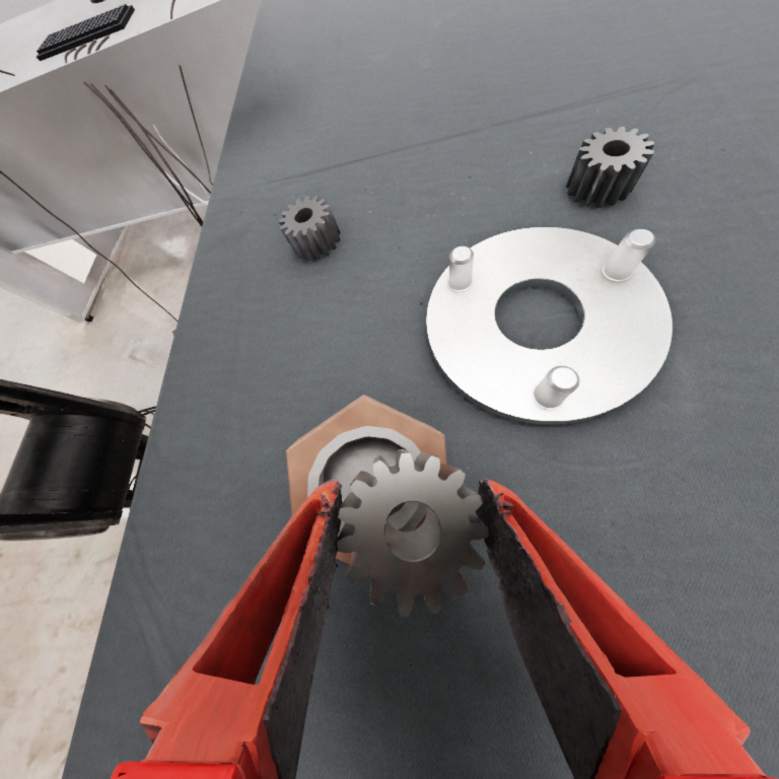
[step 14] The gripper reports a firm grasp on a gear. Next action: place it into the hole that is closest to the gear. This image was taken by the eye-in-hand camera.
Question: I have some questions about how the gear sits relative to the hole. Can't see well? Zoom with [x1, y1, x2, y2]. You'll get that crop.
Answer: [250, 390, 510, 650]
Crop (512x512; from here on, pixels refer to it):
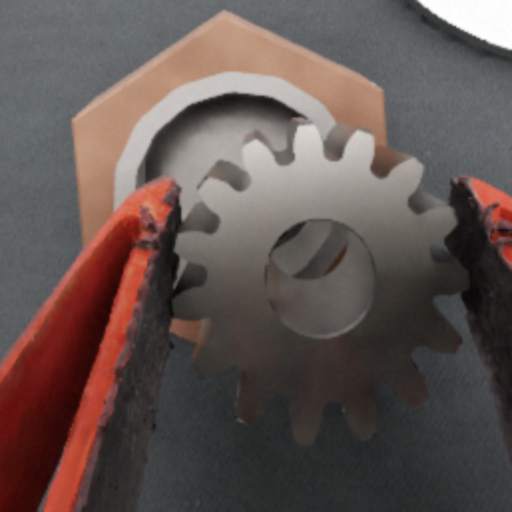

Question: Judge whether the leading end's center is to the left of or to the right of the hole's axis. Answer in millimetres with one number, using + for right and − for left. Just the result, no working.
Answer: 11.5

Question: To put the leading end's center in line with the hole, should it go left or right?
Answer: Left

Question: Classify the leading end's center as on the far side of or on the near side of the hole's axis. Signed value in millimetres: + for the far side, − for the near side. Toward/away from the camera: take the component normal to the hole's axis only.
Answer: 4.1

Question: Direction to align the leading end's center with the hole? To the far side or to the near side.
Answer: Near side

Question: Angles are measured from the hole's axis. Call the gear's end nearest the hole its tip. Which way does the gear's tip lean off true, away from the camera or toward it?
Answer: Away

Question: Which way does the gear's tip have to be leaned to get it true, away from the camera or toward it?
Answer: Toward
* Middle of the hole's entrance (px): [238, 193]
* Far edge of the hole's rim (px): [258, 291]
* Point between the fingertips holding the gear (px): [311, 226]
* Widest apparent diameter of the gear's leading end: 244 px
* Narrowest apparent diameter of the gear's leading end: 230 px
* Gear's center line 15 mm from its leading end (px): [314, 257]
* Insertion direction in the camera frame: [-0.09, -0.03, 1.00]
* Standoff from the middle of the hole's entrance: 17.4 mm
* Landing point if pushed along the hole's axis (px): [295, 199]
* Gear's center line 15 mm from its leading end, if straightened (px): [320, 277]
